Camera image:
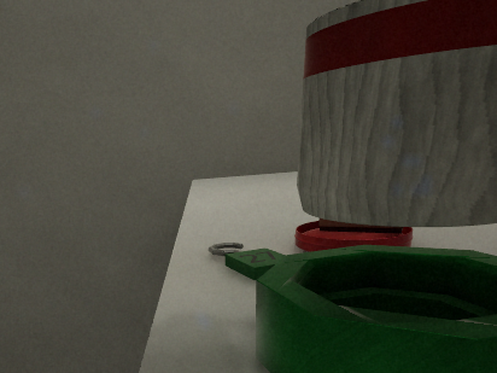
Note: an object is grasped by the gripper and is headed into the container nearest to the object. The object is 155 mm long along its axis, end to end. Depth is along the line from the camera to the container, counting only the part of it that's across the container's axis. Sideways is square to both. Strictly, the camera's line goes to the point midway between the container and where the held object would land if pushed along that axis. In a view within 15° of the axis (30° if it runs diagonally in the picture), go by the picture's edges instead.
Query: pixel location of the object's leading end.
(402, 208)

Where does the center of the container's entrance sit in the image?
(405, 277)

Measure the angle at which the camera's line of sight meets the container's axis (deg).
72.8°

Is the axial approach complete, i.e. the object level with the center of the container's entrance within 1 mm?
no

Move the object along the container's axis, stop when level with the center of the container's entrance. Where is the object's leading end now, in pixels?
(393, 285)

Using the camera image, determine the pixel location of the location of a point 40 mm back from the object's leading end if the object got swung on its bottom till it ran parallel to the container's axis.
(422, 37)

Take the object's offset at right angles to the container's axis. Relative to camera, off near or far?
Near

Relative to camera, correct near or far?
Far
